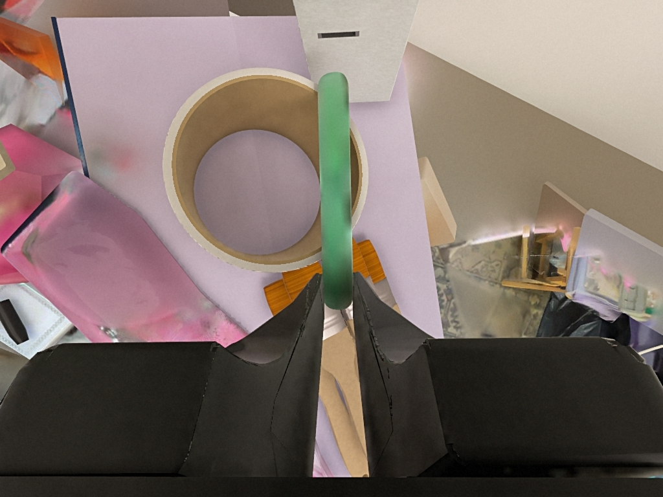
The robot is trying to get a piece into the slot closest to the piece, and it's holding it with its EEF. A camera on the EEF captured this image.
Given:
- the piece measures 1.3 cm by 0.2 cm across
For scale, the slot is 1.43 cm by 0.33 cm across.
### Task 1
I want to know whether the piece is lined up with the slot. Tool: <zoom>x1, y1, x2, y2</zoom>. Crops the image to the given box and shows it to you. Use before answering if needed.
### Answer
<zoom>230, 0, 440, 210</zoom>
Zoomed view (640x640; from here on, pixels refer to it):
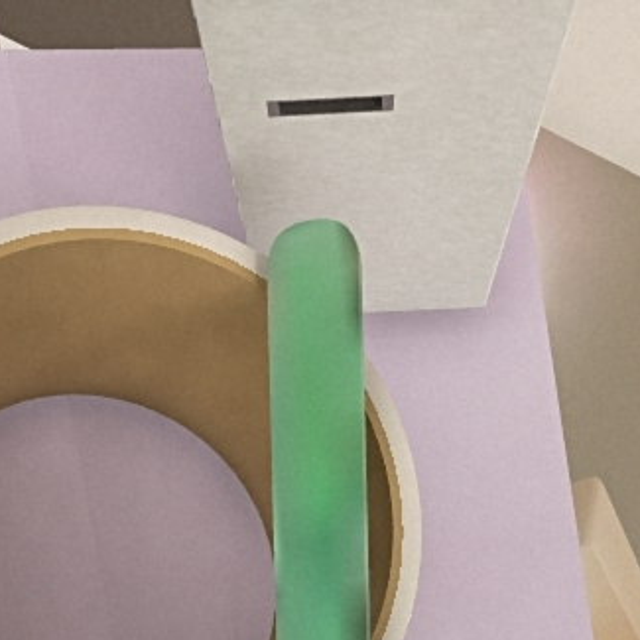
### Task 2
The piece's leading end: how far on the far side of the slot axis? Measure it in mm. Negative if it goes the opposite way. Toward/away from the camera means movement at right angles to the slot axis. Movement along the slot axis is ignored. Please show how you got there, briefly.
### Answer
Leading end at [313, 223], slot at [330, 106]
Gap along the axis ≈ 15.9 mm
Pushed straight in, it lands at [309, 105]
Its miss has a component of 1.5 px to the near side
Scale that way ≈ 4.07 px/mm
Offset = 1.5 / 4.07 = 0.4 mm
So: -0.4
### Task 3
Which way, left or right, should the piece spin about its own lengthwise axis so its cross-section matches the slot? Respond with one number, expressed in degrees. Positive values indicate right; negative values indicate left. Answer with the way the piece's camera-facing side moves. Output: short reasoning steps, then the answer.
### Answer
Across its leading end, its midline runs from [279, 228] to [347, 217]
Matched to the slot, that would run from [277, 224] to [348, 221]
So it's rolled about 14° left
So: +14
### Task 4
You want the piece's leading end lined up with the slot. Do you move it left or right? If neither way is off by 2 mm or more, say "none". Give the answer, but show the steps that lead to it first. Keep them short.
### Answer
Leading end at [313, 223], slot at [330, 106]
Gap along the axis ≈ 15.9 mm
Pushed straight in, it lands at [309, 105]
Its miss has a component of 20.6 px left
Scale that way ≈ 7.28 px/mm
Offset = 20.6 / 7.28 = 2.8 mm
So: Right
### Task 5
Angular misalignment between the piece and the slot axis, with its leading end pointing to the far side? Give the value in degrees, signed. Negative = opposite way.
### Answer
0
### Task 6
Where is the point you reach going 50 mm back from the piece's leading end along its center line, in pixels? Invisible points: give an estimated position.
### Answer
[321, 587]
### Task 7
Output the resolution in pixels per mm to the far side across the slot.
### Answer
4.1
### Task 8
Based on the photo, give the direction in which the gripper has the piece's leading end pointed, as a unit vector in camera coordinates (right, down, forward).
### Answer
[-0.02, -1.00, -0.03]
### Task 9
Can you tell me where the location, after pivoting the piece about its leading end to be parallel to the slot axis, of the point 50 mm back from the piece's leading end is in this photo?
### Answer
[322, 587]
